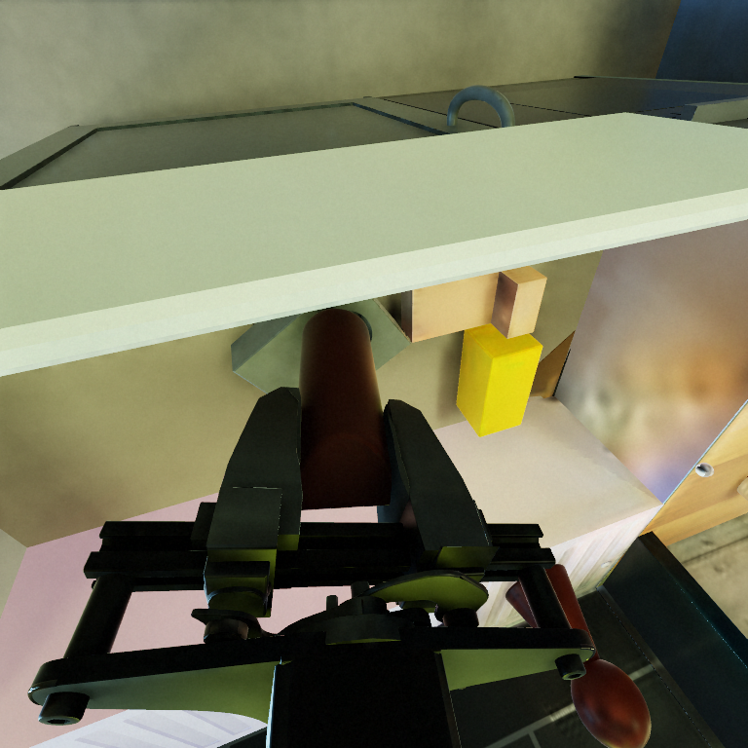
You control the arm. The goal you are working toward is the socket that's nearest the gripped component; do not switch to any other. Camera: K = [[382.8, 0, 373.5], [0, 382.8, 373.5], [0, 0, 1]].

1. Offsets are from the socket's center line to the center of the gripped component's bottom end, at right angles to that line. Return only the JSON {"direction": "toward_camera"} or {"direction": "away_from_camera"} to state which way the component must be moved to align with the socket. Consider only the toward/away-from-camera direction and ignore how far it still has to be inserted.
{"direction": "away_from_camera"}
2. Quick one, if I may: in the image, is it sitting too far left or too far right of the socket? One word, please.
left
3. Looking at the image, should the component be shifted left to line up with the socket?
No
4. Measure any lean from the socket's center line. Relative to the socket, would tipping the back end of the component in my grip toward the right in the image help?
Yes
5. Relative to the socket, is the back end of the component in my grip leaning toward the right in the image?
No
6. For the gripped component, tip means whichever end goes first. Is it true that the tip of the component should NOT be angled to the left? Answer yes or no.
no
